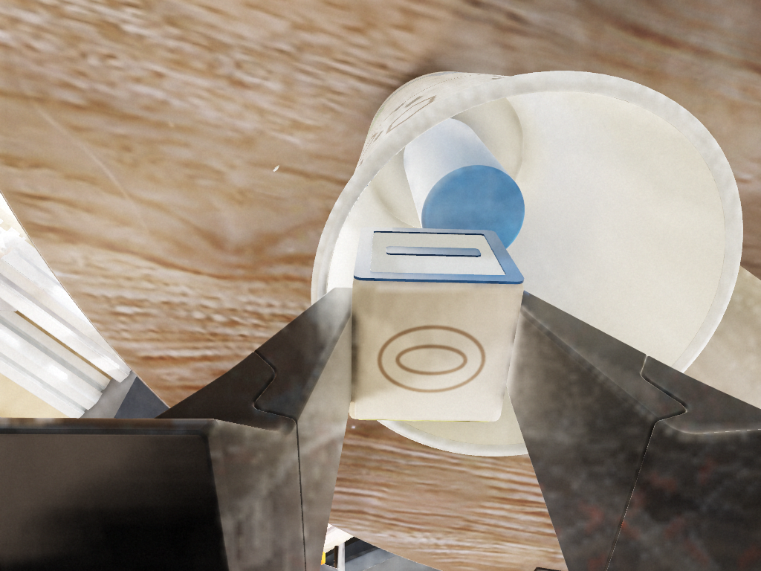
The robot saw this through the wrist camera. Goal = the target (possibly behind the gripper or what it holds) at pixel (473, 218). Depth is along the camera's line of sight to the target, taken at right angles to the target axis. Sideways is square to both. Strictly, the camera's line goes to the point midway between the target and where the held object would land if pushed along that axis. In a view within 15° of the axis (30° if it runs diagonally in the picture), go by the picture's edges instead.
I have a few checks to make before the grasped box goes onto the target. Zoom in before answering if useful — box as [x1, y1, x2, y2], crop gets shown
[230, 30, 650, 450]
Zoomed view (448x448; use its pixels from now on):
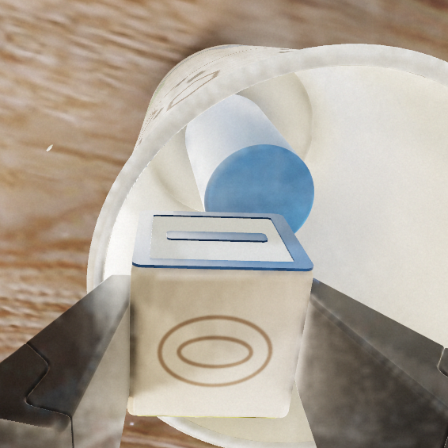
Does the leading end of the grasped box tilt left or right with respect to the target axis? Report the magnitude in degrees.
1° right
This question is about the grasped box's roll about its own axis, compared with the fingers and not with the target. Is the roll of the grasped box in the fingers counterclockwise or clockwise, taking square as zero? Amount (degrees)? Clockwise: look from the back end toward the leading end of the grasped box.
1° clockwise
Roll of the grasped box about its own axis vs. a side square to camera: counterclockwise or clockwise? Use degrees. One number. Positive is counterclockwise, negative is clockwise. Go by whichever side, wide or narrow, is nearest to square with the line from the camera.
-14
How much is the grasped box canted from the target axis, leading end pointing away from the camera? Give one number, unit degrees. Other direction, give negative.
3
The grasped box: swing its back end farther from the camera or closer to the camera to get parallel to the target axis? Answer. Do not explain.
farther
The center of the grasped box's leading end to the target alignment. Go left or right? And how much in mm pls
18.6 mm right
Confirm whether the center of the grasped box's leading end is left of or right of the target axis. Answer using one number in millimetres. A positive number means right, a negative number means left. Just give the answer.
-18.6
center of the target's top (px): (259, 200)
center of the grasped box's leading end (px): (204, 278)
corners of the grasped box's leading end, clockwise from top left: (139, 207), (281, 213), (262, 341), (135, 337)
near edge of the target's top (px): (242, 149)
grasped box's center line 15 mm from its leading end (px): (211, 314)
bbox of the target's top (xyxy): [204, 145, 315, 250]
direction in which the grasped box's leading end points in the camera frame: [-0.02, -0.44, 0.90]
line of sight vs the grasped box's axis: 27°
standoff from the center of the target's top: 33.4 mm
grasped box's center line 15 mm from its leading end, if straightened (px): (213, 317)
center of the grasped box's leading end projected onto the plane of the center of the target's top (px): (189, 216)
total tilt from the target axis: 4°
